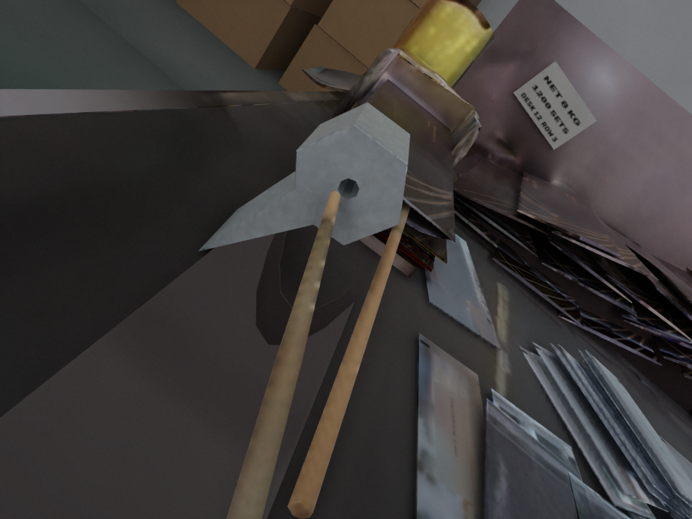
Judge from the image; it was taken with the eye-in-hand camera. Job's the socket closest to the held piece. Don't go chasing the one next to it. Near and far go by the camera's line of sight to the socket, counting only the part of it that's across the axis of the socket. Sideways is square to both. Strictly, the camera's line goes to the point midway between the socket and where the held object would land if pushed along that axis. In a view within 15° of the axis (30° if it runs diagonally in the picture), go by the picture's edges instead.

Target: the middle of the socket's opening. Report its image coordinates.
(348, 188)
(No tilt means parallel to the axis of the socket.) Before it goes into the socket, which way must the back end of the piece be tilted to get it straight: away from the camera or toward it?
The back end must be tilted 12° toward the camera.
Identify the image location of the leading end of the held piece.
(335, 194)
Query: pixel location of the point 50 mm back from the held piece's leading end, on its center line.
(299, 322)
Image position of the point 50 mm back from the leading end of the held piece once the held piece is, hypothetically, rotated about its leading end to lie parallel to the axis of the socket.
(296, 276)
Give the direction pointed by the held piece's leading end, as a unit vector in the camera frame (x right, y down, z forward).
[0.13, -0.63, 0.77]
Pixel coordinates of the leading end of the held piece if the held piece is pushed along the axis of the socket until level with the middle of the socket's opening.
(339, 186)
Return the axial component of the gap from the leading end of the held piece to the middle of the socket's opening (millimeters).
6.9 mm
